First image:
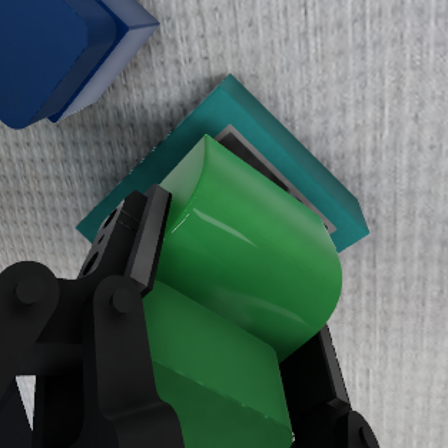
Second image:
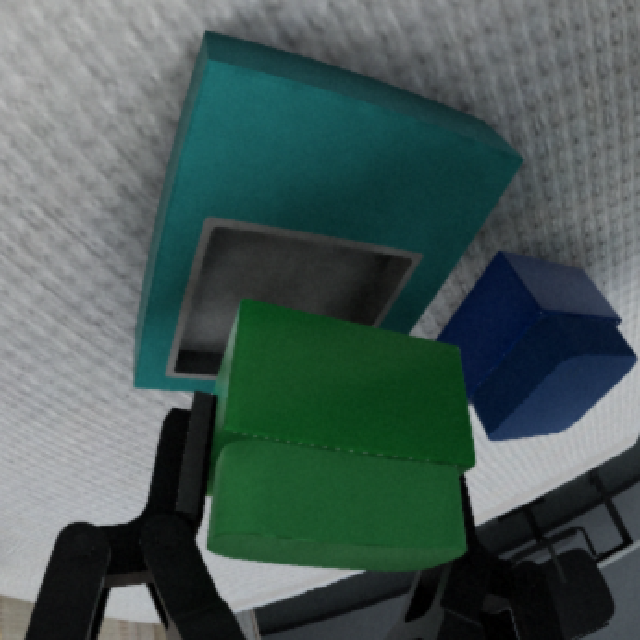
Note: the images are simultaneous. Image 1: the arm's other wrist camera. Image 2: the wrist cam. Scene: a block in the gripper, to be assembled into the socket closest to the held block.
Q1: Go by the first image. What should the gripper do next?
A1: Tilt the block's rear end 15° left, pivoting on its leading end. Twist it 4° clockwise, as seen from its rear end. Move the block 5.1 mm right and 8.8 mm away from the camera. Then guide it straight in.
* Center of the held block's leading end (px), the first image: (215, 228)
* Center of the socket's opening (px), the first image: (231, 217)
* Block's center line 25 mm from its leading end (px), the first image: (219, 279)
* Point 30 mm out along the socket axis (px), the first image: (219, 263)
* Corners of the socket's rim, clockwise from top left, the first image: (144, 207), (229, 130), (329, 228), (232, 292)
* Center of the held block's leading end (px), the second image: (321, 383)
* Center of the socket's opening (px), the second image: (286, 319)
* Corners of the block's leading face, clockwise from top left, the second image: (242, 296), (460, 346), (374, 438), (207, 409)
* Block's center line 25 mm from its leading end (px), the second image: (320, 456)
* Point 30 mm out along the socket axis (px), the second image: (306, 393)
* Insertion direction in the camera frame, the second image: [-0.25, -0.69, 0.69]
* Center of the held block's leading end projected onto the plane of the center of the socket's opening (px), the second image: (306, 331)
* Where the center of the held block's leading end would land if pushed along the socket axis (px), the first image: (225, 199)
